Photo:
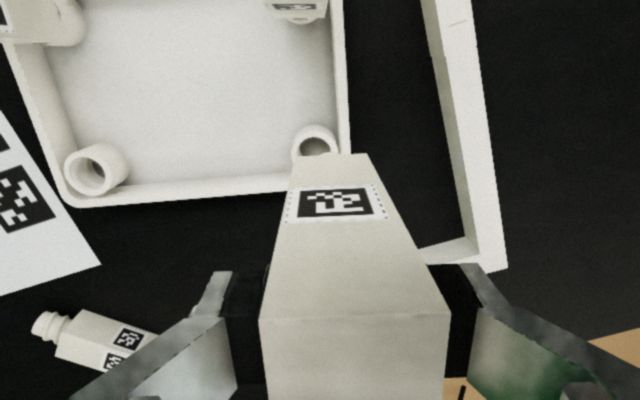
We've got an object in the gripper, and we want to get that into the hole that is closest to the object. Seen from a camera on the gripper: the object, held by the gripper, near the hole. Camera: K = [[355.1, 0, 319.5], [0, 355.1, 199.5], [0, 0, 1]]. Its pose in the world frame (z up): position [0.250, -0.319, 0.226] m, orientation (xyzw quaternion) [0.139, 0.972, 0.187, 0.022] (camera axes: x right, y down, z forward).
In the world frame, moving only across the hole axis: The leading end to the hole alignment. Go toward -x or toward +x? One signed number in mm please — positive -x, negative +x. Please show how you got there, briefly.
Move to the right ≈ -8.4 mm, along [-0.96, 0.28, 0.00]
Move toward the bottom of the picture ≈ 9.4 mm, along [0.28, 0.96, 0.00]
x: -8.4 × -0.96 + 9.4 × 0.28 = 10.7 mm
Answer: -10.7
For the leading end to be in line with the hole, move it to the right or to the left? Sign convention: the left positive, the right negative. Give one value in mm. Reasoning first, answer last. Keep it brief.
Leading end at [329, 171], hole at [314, 154]
Gap along the axis ≈ 69.4 mm
Pushed straight in, it lands at [326, 141]
Its miss has a component of 12.3 px to the right
Scale that way ≈ 1.46 px/mm
Offset = 12.3 / 1.46 = 8.4 mm
Answer: +8.4
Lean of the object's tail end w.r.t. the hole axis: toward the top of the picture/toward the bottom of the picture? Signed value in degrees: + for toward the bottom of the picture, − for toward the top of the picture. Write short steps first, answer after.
Leading end at [329, 171]
50 mm back along its center line: [334, 211]
If it were straight, that would be at [334, 211]
The difference has a component of 0.3 px toward the top of the picture
At about 2.5 px/mm, that's 0.3 / 2.5 = 0.1 mm
Its tail end leans asin(0.1 / 50) = 0° that way
Answer: 0
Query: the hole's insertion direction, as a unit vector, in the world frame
[0.00, 0.00, -1.00]
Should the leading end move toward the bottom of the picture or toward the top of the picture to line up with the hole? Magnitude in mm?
Down, 9.4 mm
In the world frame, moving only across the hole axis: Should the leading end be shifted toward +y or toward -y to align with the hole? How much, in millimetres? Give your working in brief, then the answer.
Move to the right ≈ -8.4 mm, along [-0.96, 0.28, 0.00]
Move toward the bottom of the picture ≈ 9.4 mm, along [0.28, 0.96, 0.00]
y: -8.4 × 0.28 + 9.4 × 0.96 = 6.7 mm
Answer: +y, 6.7 mm
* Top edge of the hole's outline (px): [313, 137]
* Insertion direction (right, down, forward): [-0.01, -0.37, 0.93]
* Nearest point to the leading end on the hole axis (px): [313, 189]
